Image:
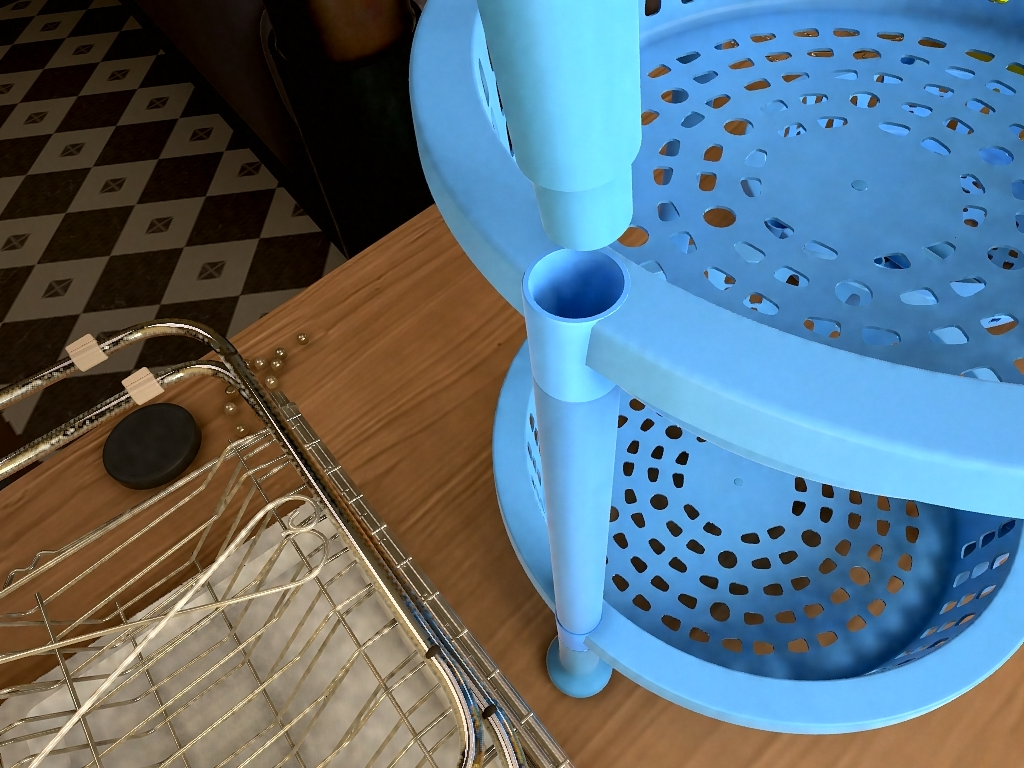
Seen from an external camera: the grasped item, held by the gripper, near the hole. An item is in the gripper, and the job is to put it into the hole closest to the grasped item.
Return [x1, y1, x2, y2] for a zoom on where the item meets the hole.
[210, 0, 750, 540]
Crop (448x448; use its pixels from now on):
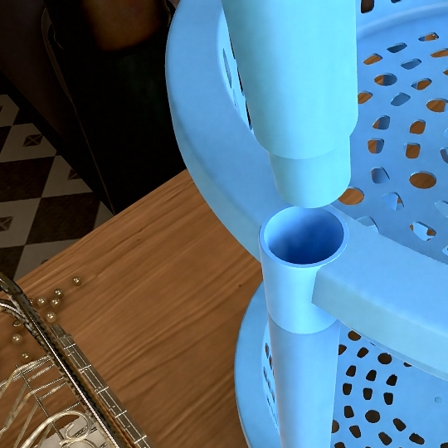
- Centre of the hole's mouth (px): (303, 233)
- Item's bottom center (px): (312, 179)
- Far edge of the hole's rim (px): (303, 205)
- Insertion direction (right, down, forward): [0.08, 0.57, 0.82]
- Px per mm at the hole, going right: 4.0
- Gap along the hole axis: 16.2 mm
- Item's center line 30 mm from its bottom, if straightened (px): (313, 56)
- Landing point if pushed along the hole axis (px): (312, 228)
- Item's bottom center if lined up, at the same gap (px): (303, 184)

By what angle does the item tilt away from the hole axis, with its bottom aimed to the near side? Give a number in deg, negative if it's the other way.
-8

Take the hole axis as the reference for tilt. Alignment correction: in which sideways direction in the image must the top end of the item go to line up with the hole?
Right

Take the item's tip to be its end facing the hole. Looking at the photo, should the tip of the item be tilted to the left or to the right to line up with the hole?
To the left.

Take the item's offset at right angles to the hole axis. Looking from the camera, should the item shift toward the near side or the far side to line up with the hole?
Near side
